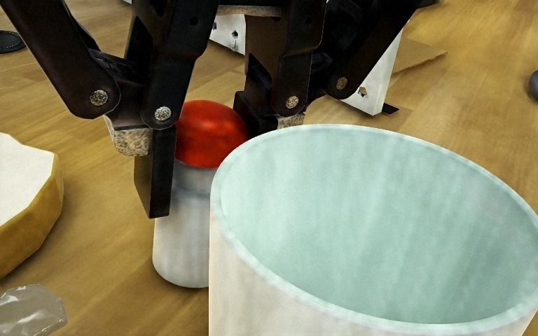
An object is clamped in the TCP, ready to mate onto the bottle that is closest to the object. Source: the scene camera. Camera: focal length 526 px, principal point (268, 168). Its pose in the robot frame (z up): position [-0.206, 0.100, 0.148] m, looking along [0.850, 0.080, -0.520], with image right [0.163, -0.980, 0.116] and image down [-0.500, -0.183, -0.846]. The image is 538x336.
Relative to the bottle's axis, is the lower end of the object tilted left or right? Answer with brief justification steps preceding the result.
Lower end at (204, 141)
10 mm back along its center line: (208, 118)
If it were straight, that would be at (205, 116)
The difference has a component of 2.4 px right
At about 2.97 px/mm, that's 2.4 / 2.97 = 0.8 mm
Its top leans asin(0.8 / 10) = 5° that way, so its lower end points left
Answer: Left
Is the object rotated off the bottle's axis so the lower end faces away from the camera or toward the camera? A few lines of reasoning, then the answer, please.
Lower end at (204, 141)
10 mm back along its center line: (208, 118)
If it were straight, that would be at (205, 116)
The difference has a component of 1.7 px toward the camera
At about 1.32 px/mm, that's 1.7 / 1.32 = 1.3 mm
Its top leans asin(1.3 / 10) = 7° that way, so its lower end points away from the camera
Answer: Away
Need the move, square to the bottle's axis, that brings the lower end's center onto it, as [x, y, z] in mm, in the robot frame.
[2.1, 1.2, 0.0]
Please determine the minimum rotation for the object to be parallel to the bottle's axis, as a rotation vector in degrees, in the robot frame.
[-6, 6, 0]
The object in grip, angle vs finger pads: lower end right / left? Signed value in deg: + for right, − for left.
0
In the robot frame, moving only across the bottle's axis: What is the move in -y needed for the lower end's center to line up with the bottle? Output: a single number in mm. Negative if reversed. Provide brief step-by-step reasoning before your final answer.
Move right ≈ -0.6 mm, along [0.24, -0.97, 0.00]
Move away from the camera ≈ 2.3 mm, along [0.97, 0.24, 0.00]
y: -0.6 × -0.97 + 2.3 × 0.24 = 1.1 mm
Answer: -1.1
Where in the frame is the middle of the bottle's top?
(201, 152)
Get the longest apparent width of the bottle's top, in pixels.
61 px
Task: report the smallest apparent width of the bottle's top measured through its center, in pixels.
30 px
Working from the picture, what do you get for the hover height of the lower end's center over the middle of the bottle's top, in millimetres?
6.0 mm
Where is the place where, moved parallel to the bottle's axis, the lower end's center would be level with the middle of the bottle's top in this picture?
(203, 156)
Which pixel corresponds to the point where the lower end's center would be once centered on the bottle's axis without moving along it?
(202, 138)
